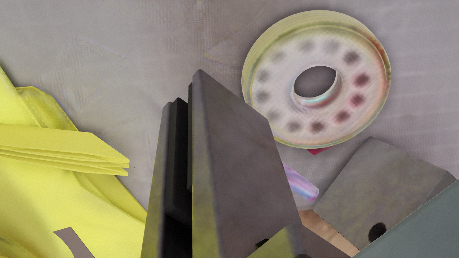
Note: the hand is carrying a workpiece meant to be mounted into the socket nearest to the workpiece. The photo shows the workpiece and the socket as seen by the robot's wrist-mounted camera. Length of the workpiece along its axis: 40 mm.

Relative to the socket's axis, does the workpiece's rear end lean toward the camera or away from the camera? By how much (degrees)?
away, 1°
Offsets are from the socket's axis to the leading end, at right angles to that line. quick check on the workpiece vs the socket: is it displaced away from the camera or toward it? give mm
toward the camera, 4.2 mm
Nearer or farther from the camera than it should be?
nearer
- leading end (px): [313, 195]
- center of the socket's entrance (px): [377, 233]
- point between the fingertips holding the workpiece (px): [216, 115]
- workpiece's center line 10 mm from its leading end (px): [293, 180]
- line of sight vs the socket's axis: 48°
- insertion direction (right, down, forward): [0.74, 0.55, 0.39]
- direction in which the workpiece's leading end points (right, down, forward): [0.75, 0.55, 0.37]
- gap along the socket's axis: 36.6 mm
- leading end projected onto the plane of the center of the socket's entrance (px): [379, 243]
